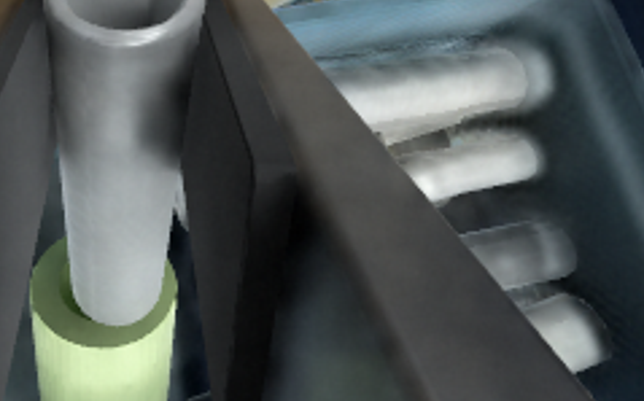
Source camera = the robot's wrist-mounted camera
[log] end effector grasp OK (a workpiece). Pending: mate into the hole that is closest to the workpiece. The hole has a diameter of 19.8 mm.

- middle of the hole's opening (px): (103, 281)
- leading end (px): (116, 281)
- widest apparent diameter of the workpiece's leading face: 90 px
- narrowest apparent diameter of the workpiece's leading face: 87 px
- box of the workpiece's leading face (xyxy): [71, 239, 161, 327]
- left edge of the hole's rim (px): (58, 281)
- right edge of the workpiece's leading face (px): (161, 281)
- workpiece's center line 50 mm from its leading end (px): (120, 142)
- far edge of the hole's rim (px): (103, 246)
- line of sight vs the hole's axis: 38°
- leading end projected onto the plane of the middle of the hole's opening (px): (116, 297)
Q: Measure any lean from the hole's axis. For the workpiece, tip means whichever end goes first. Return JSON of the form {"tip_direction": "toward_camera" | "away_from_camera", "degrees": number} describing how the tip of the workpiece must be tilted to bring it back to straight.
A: {"tip_direction": "toward_camera", "degrees": 15}
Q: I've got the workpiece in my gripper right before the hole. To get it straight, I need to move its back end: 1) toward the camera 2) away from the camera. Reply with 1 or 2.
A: 2
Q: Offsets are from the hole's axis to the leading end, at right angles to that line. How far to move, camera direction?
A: 4.1 mm away from the camera.
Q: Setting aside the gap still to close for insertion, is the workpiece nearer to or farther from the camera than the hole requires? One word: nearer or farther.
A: nearer
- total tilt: 15°
